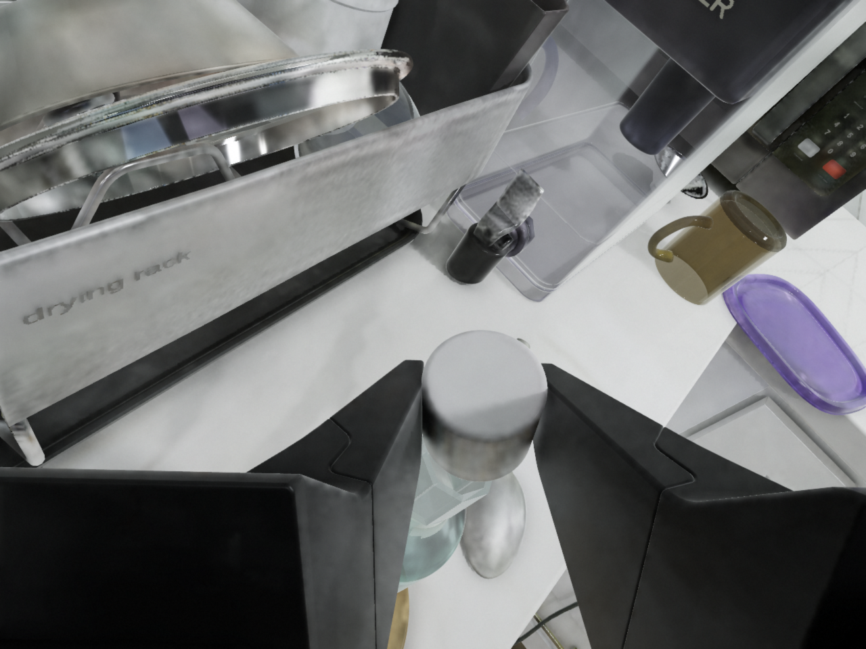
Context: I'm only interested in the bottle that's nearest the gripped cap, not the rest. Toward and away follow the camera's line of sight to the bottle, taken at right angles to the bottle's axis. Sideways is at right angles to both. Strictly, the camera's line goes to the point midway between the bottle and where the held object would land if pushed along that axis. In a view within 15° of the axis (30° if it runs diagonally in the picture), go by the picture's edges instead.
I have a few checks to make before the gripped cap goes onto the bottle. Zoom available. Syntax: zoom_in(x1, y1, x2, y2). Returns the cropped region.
zoom_in(360, 270, 610, 520)
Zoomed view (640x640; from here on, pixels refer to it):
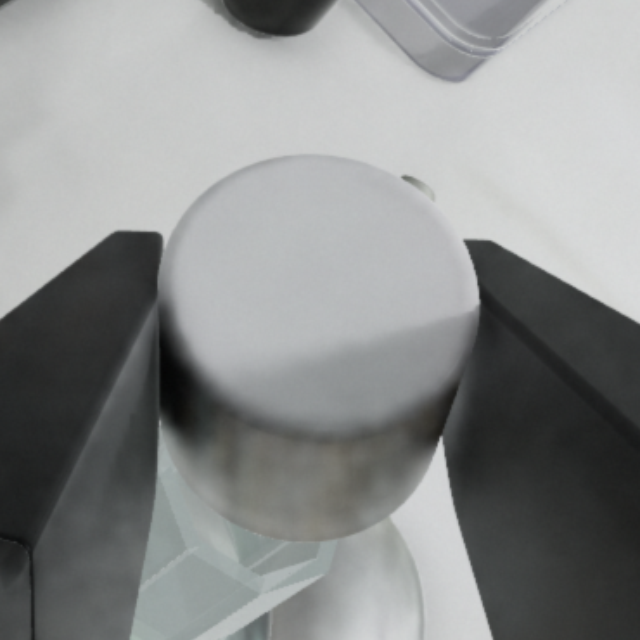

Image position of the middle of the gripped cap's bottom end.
(298,405)

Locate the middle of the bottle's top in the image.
(255,485)

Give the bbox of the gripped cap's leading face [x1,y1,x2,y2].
[158, 281, 438, 544]

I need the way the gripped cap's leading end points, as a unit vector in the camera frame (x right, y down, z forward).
[0.00, 0.57, 0.82]

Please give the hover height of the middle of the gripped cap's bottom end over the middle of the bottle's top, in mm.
6.7

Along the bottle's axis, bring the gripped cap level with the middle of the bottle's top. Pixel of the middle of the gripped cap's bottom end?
(260,437)

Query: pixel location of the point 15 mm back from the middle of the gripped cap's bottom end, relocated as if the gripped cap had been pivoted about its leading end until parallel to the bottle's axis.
(398,321)

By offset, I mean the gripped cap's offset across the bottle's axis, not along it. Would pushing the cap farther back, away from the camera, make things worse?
Yes

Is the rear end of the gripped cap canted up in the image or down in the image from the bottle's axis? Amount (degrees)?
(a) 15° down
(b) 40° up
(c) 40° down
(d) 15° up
d

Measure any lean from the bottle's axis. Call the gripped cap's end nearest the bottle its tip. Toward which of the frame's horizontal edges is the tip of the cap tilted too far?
Toward the bottom edge

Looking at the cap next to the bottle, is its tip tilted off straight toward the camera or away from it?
Its tip is tilted off away from the camera.

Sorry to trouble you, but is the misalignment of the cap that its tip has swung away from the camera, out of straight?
Yes

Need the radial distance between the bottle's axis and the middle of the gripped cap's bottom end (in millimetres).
4.5
